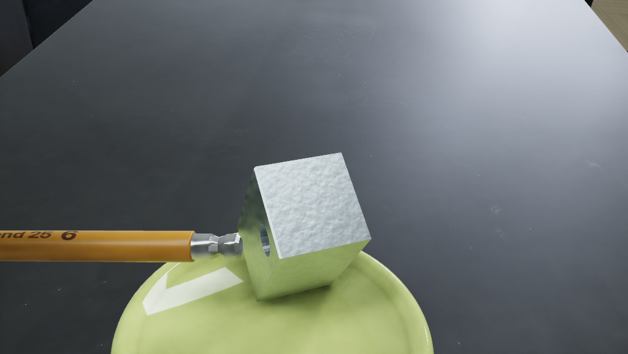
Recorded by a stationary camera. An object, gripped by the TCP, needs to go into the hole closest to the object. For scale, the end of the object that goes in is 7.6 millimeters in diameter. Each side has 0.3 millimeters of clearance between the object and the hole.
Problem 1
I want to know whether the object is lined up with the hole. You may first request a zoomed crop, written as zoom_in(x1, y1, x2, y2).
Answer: zoom_in(120, 150, 290, 320)
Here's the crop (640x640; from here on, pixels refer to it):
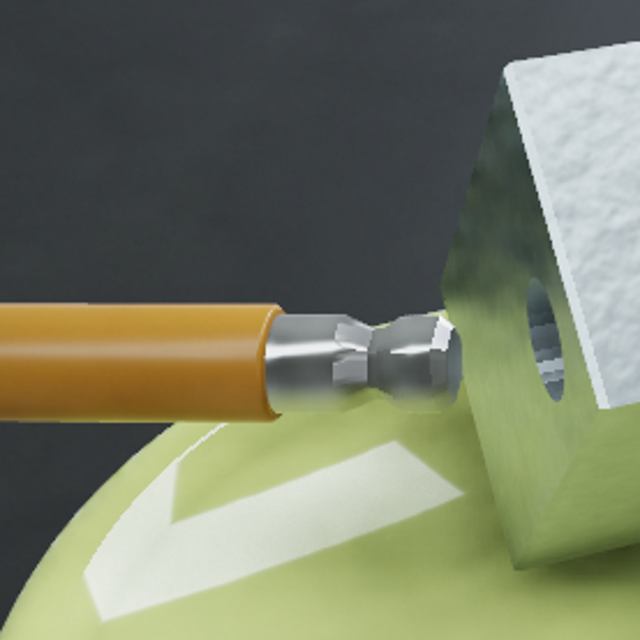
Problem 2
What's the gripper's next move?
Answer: Tilt the object's rear end 12.0° toward the bottom of the picture and 23.2° to the near side, pivoting on its leading end. Then push it straight in.
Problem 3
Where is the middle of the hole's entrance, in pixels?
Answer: (545, 339)
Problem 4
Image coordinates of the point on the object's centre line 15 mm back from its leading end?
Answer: (227, 362)
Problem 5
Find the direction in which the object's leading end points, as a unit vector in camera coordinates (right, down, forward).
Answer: [1.00, 0.00, -0.09]
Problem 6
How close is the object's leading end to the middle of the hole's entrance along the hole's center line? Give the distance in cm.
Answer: 0.59 cm
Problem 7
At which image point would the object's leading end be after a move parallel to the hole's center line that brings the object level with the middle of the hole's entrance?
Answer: (545, 345)
